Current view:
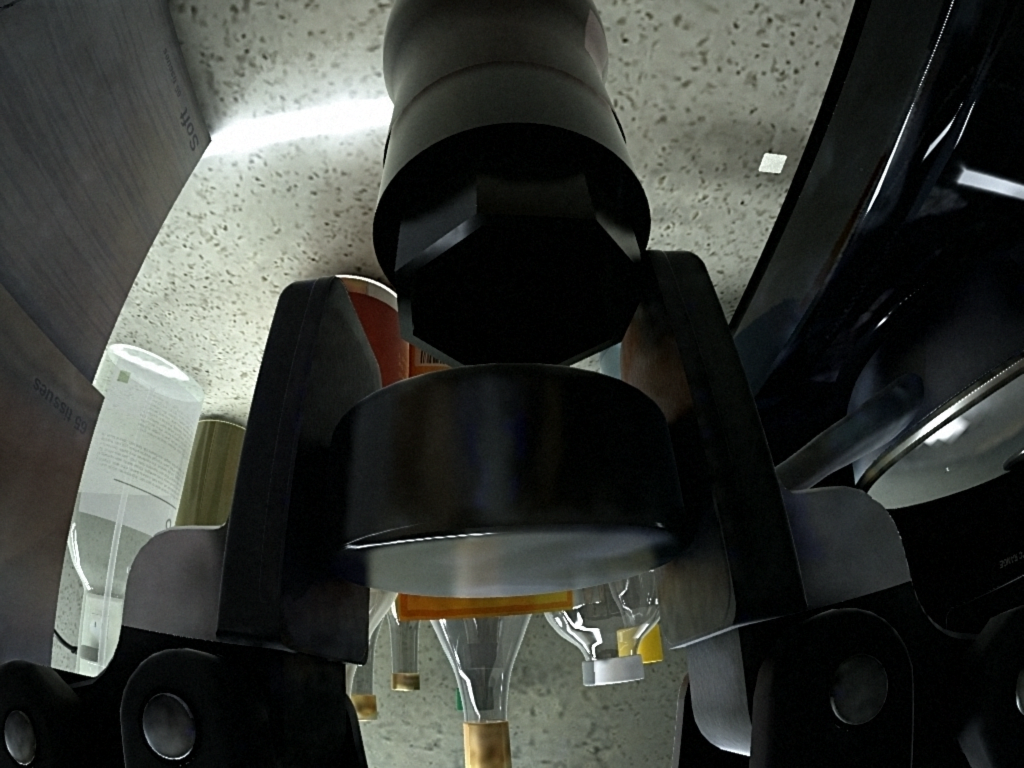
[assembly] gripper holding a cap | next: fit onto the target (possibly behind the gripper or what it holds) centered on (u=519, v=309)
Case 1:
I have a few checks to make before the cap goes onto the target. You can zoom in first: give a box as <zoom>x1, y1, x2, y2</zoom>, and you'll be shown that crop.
<zoom>170, 50, 690, 570</zoom>
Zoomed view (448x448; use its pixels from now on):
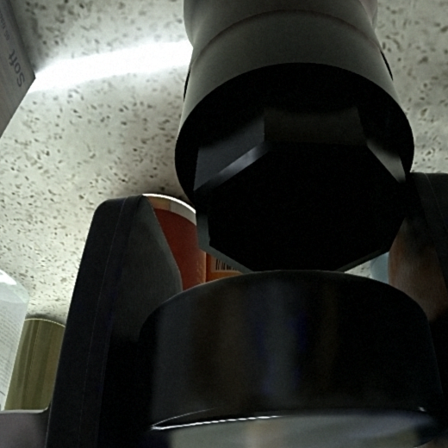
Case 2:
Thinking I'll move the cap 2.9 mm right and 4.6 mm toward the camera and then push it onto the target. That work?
Yes. It's already straight, so go ahead.
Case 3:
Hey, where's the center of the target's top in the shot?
[300, 223]
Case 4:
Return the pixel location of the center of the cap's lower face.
[284, 343]
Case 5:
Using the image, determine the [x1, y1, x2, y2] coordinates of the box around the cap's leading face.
[140, 263, 426, 388]
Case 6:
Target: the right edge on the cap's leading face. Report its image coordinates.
[423, 332]
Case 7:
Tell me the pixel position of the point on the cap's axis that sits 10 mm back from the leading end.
[289, 430]
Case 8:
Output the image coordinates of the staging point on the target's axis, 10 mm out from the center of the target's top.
[307, 294]
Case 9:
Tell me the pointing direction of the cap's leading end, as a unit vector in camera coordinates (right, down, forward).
[-0.06, -0.86, 0.51]
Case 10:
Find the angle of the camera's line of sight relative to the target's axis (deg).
50°
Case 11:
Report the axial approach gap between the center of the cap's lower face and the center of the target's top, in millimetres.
13.5 mm
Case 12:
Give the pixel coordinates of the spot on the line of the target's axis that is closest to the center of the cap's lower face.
[309, 323]
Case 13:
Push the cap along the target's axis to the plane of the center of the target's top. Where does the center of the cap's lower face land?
[279, 248]
